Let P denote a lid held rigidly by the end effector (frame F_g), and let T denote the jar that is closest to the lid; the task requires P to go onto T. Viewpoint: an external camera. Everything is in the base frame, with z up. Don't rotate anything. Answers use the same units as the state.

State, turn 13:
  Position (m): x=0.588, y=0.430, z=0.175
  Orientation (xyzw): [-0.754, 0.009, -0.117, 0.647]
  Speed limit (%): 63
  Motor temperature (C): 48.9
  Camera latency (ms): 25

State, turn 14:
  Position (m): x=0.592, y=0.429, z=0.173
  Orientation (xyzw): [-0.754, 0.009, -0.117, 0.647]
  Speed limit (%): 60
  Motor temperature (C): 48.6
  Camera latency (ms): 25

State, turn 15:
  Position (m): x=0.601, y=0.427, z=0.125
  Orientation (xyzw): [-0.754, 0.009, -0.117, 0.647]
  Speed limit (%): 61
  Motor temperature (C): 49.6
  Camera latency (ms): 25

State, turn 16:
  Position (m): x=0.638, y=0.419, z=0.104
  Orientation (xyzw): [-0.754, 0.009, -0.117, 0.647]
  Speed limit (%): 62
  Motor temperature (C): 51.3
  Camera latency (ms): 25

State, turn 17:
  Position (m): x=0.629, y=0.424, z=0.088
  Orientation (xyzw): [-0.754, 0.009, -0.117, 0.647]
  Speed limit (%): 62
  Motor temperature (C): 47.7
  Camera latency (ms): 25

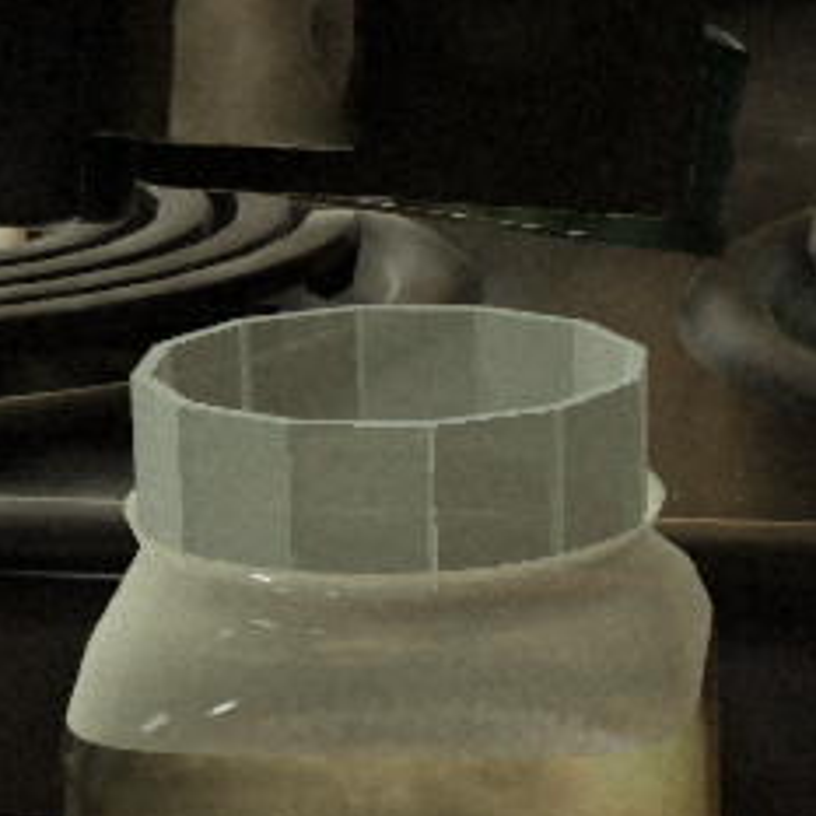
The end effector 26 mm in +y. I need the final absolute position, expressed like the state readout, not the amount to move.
x=0.629, y=0.450, z=0.088
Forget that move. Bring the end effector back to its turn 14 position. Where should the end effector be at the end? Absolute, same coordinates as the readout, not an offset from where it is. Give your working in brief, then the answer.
Now at x=0.629, y=0.424, z=0.088
Move by x=-0.037, y=0.005, z=0.085
x: 0.629 - 0.037 = 0.592
y: 0.424 + 0.005 = 0.429
z: 0.088 + 0.085 = 0.173
Answer: x=0.592, y=0.429, z=0.173
